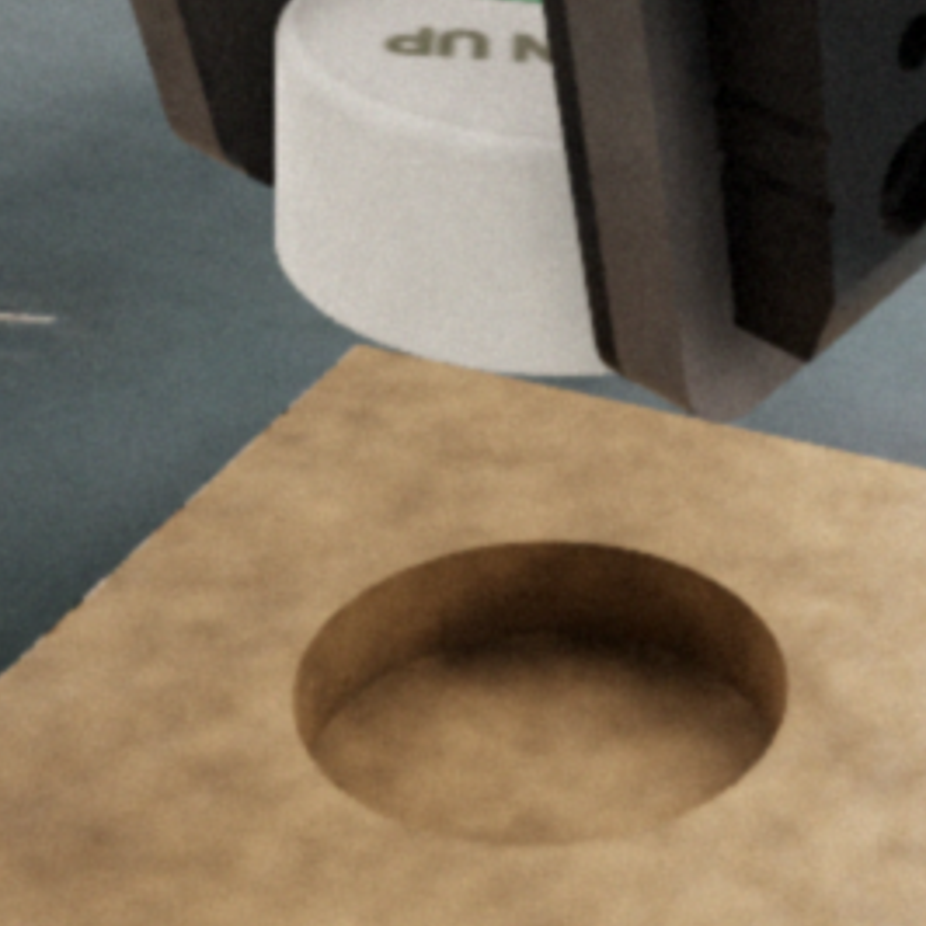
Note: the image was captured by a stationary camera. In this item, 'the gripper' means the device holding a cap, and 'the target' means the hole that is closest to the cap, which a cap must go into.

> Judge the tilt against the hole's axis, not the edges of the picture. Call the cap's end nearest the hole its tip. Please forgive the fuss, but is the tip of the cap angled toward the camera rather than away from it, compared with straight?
No
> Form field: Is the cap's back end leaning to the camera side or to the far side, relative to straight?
The back end leans 2° to the camera side.
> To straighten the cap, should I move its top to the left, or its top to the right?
Top to the left
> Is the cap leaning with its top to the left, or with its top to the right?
Top to the right
